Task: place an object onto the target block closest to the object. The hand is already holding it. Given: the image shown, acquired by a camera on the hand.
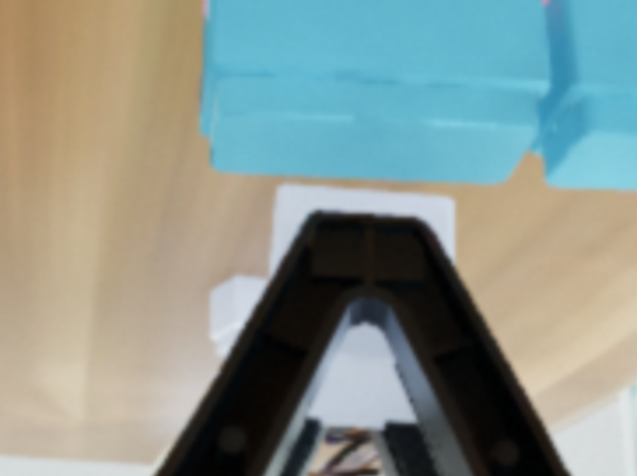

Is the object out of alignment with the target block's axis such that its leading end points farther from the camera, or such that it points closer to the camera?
Farther
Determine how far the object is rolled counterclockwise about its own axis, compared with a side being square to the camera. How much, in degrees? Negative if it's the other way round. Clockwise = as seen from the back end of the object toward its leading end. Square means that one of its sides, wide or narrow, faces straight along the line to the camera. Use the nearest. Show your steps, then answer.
Across its leading end, its midline runs from (273, 231) to (442, 244)
Square to the camera, that would run from (273, 234) to (443, 240)
So it's rolled about 4° clockwise
Answer: -4
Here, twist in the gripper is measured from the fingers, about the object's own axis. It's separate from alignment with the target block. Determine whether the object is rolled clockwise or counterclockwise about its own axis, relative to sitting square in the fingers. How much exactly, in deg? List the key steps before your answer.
Across its leading end, its midline runs from (273, 231) to (442, 244)
Square in the fingers, that would run from (273, 231) to (442, 244)
So it's rolled about 0°
Answer: 0°
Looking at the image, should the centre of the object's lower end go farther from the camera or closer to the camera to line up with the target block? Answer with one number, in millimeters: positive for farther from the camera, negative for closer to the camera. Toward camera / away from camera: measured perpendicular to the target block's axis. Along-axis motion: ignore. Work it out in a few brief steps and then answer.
Leading end at (358, 237), target block at (370, 151)
Gap along the axis ≈ 9.2 mm
Pushed straight on, it lands at (357, 166)
Its miss has a component of 13.7 px farther from the camera
Scale that way ≈ 3.31 px/mm
Offset = 13.7 / 3.31 = 4.1 mm
Answer: -4.1
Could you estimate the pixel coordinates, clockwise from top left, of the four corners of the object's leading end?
(277, 181), (454, 195), (431, 287), (271, 275)
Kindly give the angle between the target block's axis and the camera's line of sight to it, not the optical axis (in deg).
66°
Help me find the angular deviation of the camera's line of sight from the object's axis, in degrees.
56°
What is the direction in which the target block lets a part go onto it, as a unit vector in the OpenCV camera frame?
[-0.02, -0.90, 0.44]
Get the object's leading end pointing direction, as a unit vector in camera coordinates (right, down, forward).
[0.03, -0.76, 0.64]
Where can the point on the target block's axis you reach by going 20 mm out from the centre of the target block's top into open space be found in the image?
(374, 315)
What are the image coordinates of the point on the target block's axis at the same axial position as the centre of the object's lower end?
(372, 225)
